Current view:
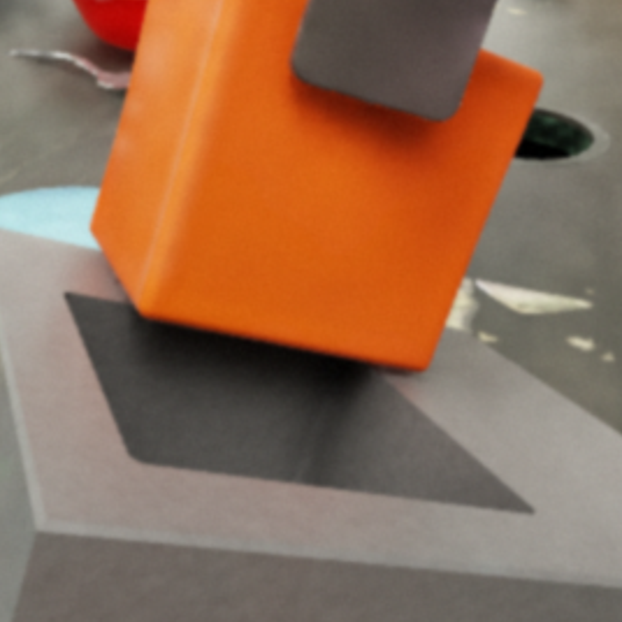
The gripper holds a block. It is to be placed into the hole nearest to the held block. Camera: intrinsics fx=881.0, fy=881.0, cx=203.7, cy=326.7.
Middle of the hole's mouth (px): (271, 389)
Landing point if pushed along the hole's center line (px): (239, 301)
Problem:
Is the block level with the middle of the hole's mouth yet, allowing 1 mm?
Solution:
Yes
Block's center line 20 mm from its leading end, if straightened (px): (279, 180)
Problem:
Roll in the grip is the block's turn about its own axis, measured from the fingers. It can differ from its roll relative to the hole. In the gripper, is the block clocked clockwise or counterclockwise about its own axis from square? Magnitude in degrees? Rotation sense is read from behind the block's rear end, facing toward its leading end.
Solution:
12 degrees counterclockwise
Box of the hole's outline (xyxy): [59, 289, 541, 516]
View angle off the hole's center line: 71 degrees
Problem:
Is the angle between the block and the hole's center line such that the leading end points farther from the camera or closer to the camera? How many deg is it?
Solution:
1 degree closer
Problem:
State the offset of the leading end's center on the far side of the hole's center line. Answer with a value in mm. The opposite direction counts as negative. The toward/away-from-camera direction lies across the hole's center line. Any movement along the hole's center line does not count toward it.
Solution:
38
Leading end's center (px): (241, 298)
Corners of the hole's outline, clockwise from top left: (59, 289), (351, 348), (541, 516), (132, 462)
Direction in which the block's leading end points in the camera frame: [-0.28, 0.92, 0.27]
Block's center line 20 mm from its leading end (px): (278, 179)
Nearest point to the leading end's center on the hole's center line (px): (273, 384)
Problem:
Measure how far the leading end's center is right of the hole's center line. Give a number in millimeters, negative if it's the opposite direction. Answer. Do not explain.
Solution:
-8
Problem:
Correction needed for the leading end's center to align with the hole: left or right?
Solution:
Right
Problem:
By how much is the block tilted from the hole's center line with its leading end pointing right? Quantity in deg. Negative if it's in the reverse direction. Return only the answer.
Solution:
0
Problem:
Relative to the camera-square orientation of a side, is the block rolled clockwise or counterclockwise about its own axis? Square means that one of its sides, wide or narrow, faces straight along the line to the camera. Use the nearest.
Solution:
Counterclockwise
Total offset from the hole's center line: 38 mm
